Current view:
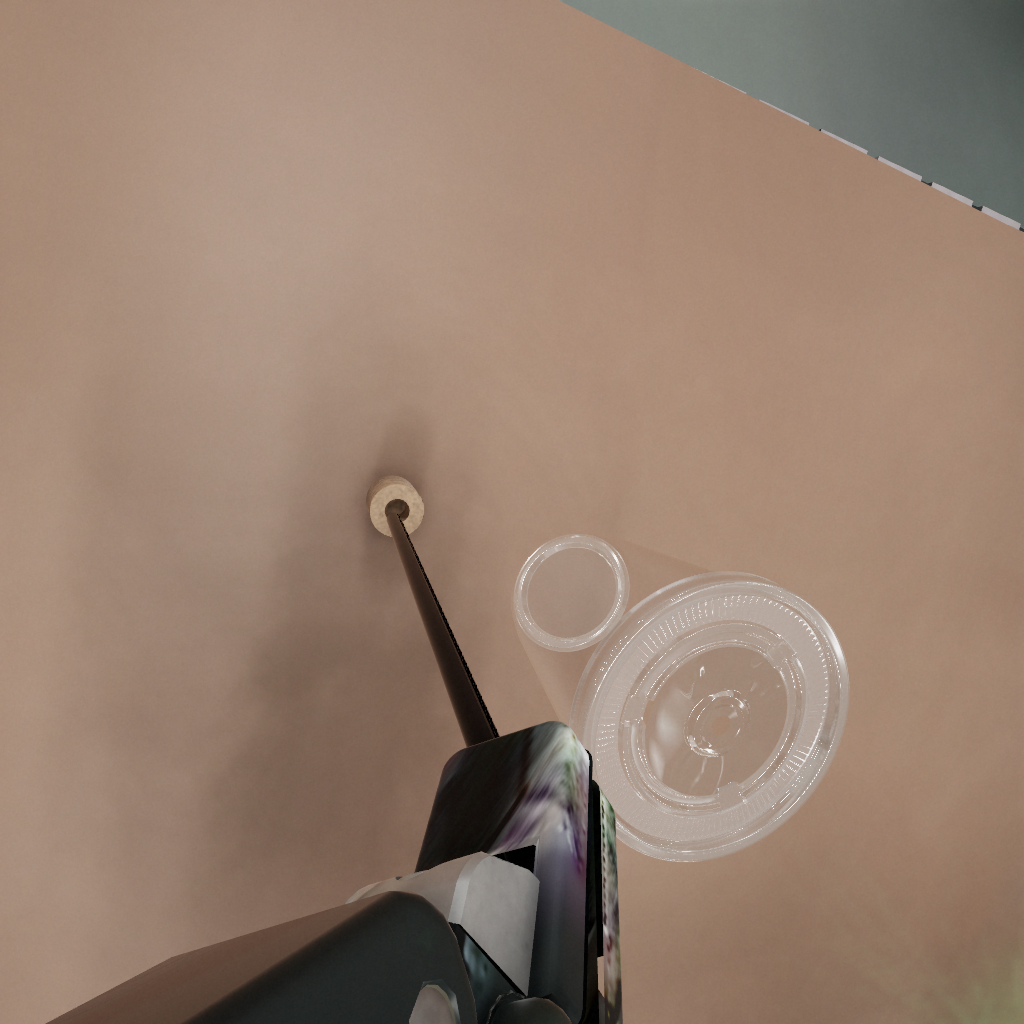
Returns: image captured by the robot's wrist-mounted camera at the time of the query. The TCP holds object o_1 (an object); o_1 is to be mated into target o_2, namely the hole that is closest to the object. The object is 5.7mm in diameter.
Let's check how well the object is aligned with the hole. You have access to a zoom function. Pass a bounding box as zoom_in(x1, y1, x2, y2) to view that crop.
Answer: zoom_in(340, 470, 440, 570)
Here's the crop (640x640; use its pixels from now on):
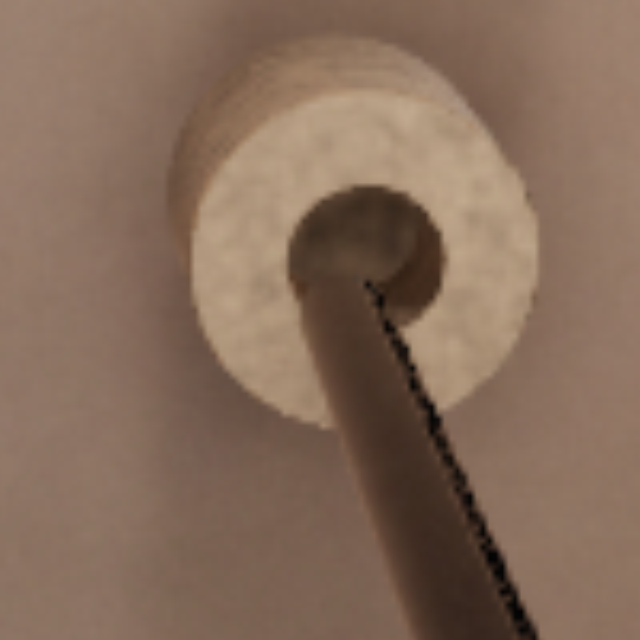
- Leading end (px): (343, 316)
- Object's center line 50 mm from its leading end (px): (426, 523)
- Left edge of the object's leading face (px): (298, 318)
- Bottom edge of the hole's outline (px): (369, 339)
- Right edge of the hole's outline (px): (446, 258)
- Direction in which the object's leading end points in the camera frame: [-0.26, -0.21, 0.94]
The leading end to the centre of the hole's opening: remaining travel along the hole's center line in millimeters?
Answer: Unclear when looking along the axis: about 14 to 44 mm. A look from the side would settle it.
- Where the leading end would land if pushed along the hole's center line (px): (312, 247)
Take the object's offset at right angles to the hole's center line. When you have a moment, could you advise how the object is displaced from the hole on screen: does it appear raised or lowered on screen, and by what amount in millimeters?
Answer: Raised, 1 mm
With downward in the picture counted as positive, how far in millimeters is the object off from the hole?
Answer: -1 mm
